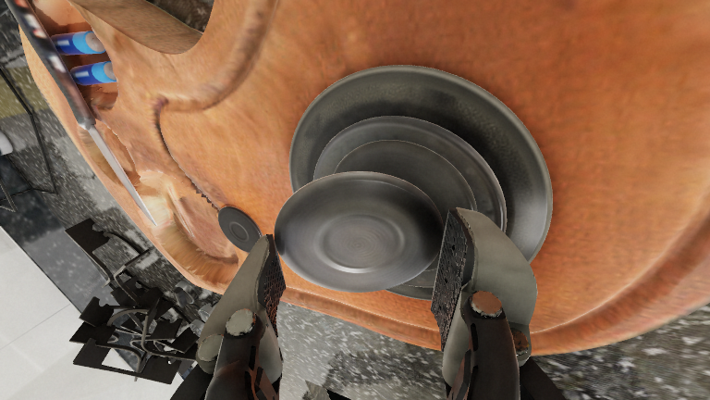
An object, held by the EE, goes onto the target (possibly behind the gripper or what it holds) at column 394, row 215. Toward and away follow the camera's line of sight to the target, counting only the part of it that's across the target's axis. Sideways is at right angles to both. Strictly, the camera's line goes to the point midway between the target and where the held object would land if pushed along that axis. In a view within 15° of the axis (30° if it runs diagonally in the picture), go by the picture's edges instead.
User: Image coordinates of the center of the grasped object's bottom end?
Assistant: [358, 240]

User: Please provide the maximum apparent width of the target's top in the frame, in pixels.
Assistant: 154

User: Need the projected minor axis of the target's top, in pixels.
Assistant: 120

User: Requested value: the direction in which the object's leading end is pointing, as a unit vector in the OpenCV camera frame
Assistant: [0.00, -0.63, 0.78]

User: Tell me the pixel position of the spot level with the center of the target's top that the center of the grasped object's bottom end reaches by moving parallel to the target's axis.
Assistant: [376, 214]

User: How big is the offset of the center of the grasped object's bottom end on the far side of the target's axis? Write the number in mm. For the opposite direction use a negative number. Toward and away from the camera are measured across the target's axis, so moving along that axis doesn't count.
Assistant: 6.3

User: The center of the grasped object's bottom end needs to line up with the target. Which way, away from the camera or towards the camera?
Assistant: Towards

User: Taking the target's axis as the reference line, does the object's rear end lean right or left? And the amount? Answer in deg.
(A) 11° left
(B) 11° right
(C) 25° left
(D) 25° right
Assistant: D

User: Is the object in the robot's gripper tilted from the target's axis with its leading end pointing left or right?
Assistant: Left

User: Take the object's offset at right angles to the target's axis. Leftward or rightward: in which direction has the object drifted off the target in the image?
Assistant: Leftward

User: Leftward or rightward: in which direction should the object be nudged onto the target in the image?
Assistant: Rightward
